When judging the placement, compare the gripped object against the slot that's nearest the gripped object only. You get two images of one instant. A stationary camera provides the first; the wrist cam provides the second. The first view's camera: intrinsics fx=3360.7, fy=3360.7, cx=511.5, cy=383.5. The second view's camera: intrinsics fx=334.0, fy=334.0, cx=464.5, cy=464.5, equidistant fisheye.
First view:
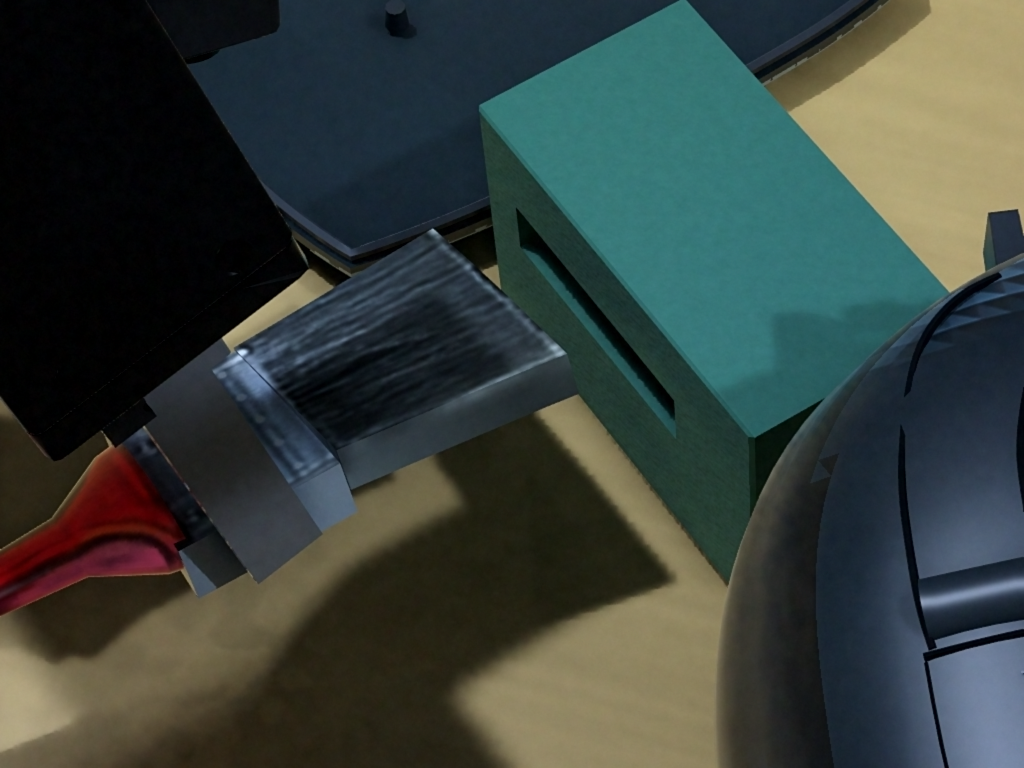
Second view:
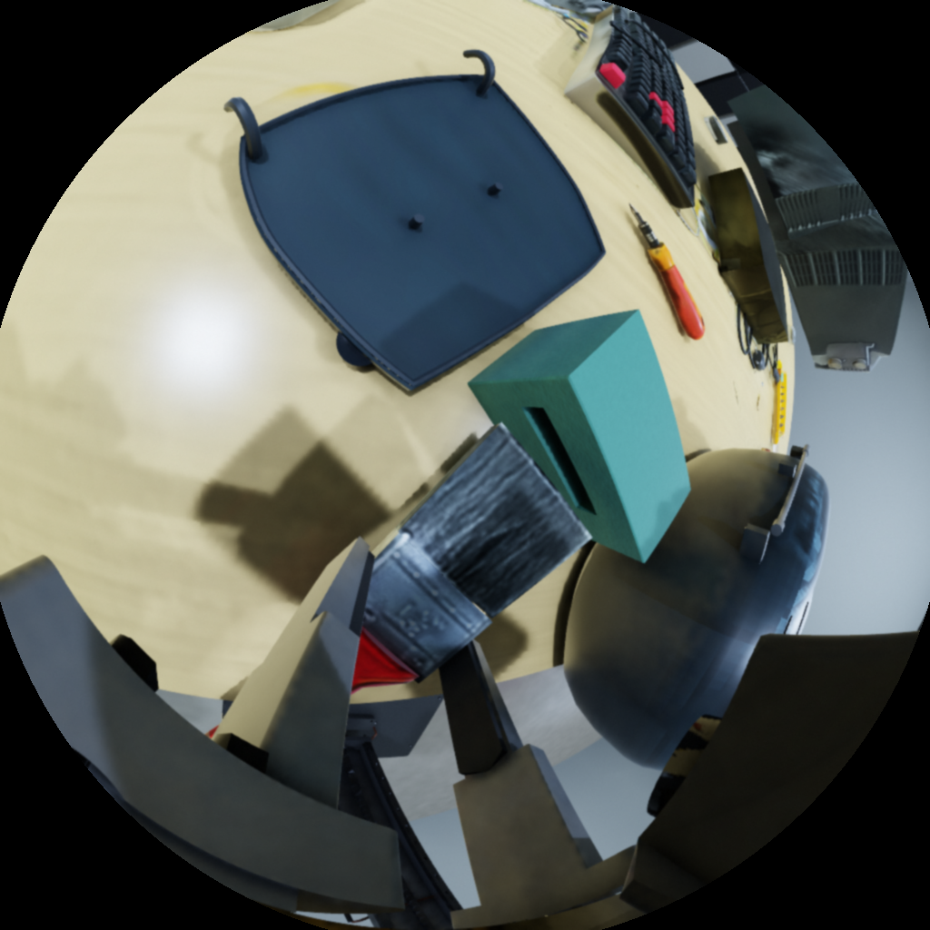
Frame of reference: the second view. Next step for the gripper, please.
Twist the gripped object 18 deg clockwise, as seen from its tail end. Move the gripped object 9.7 mm farther from the camera. Then guide it straight in.
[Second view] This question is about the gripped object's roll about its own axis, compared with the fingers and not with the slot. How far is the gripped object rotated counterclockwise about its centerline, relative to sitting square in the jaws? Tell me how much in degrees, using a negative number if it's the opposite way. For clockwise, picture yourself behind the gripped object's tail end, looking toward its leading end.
4
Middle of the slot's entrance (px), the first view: [594, 320]
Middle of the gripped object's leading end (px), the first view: [505, 307]
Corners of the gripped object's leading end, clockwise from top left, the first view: [435, 226], [567, 352], [580, 393], [448, 266]
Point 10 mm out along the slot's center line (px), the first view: [546, 347]
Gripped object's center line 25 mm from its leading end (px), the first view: [381, 377]
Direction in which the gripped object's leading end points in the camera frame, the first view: [0.85, -0.48, 0.24]
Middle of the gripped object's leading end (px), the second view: [545, 483]
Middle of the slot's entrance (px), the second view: [563, 465]
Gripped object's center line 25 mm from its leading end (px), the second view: [489, 539]
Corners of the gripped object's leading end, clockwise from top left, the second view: [492, 425], [502, 420], [593, 537], [577, 533]
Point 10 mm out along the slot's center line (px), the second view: [545, 484]
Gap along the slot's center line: 13.7 mm
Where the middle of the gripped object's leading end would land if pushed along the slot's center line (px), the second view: [571, 454]
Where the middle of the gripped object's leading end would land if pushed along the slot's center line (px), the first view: [572, 271]
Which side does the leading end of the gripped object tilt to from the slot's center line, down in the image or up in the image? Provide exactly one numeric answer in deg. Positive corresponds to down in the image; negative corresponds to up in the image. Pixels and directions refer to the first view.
-1
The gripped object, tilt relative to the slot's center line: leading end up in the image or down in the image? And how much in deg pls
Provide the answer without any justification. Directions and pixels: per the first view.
1 deg up
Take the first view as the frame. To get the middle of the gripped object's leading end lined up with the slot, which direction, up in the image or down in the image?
Down
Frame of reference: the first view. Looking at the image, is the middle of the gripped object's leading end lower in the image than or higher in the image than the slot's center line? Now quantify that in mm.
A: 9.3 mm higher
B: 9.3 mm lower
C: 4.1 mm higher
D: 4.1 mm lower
A
